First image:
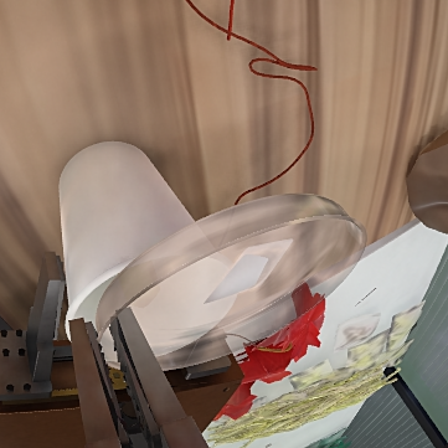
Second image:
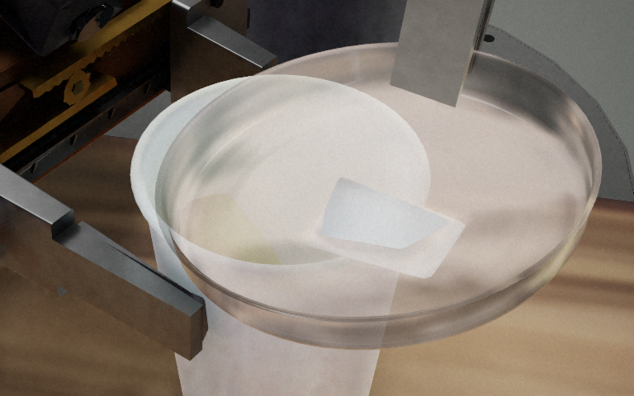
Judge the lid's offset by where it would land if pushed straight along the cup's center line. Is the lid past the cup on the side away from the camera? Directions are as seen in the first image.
No
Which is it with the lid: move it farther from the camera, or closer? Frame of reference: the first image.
Move it farther from the camera, 22.2 mm.
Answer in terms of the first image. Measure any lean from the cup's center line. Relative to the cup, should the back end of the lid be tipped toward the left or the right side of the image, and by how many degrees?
Toward the right side, 3 degrees
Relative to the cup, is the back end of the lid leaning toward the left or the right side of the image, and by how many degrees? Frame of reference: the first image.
Toward the left side, 3 degrees
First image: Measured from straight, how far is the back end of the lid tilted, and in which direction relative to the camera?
9°, away from the camera
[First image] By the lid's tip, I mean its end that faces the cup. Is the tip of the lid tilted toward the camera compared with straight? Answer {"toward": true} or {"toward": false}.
{"toward": true}
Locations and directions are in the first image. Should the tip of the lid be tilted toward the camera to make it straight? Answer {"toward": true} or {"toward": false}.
{"toward": false}
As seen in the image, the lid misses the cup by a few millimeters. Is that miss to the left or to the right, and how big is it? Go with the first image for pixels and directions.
To the right, 26.9 mm
